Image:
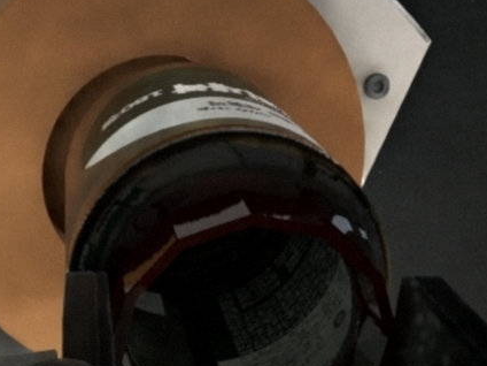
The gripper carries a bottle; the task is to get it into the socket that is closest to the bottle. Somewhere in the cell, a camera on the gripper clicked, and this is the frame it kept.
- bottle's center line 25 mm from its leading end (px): [190, 200]
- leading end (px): [178, 174]
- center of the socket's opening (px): [157, 174]
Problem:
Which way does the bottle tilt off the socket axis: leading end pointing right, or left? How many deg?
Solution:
right, 10°
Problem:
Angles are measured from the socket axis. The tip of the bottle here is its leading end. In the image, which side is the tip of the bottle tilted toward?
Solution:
Right
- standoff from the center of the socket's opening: 10 mm
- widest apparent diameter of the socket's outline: 236 px
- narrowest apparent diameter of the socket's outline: 220 px
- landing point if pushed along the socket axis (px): [169, 167]
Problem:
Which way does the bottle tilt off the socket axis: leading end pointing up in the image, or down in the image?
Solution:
up
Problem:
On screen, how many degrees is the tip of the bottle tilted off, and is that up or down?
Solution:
3°, up
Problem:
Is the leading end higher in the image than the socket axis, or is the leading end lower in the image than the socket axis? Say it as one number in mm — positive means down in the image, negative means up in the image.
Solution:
-2
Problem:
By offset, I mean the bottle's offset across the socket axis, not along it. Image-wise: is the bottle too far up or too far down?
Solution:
Too far up
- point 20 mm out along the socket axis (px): [177, 190]
